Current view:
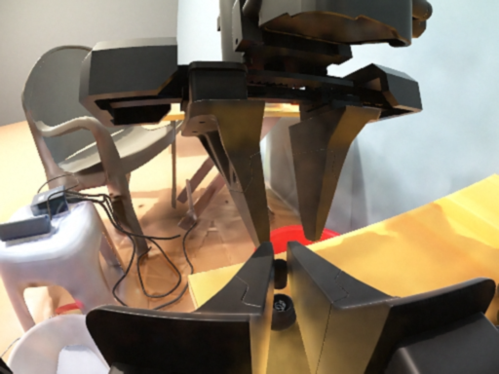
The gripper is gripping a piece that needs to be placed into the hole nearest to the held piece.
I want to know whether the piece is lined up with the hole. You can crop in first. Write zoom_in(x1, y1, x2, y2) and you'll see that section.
zoom_in(230, 240, 330, 340)
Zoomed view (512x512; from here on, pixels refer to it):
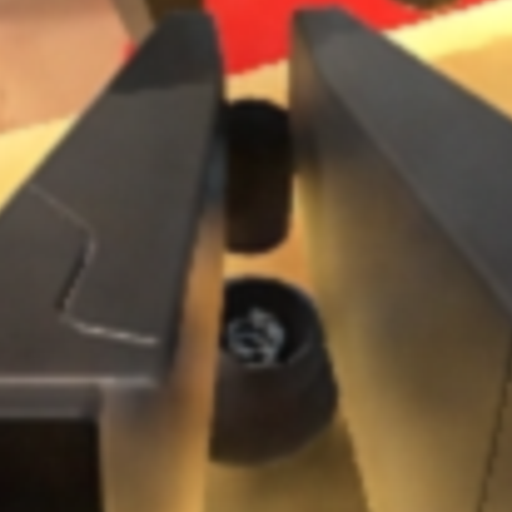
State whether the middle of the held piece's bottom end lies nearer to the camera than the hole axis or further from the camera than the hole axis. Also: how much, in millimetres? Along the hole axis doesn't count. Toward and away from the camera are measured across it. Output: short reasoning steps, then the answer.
Bottom at [248, 228], hole at [258, 322]
Gap along the axis ≈ 2.5 mm
Pushed straight in, it lands at [245, 246]
Its miss has a component of 72.5 px further from the camera
Scale that way ≈ 8.41 px/mm
Offset = 72.5 / 8.41 = 8.6 mm
Final answer: further, 8.6 mm
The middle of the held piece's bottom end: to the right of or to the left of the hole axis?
left
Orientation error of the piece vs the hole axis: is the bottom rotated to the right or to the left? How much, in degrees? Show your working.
Bottom at [248, 228]
10 mm back along its center line: [251, 146]
If it were straight, that would be at [262, 149]
The difference has a component of 11.1 px to the left
At about 11.79 px/mm, that's 11.1 / 11.79 = 0.9 mm
Its back end leans asin(0.9 / 10) = 5° that way, so its bottom points to the right
Final answer: right, 5°
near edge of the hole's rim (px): [250, 363]
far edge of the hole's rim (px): [266, 283]
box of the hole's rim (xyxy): [206, 282, 310, 364]
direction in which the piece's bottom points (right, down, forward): [0.04, 0.92, 0.40]
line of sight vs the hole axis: 39°
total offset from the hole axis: 9.0 mm
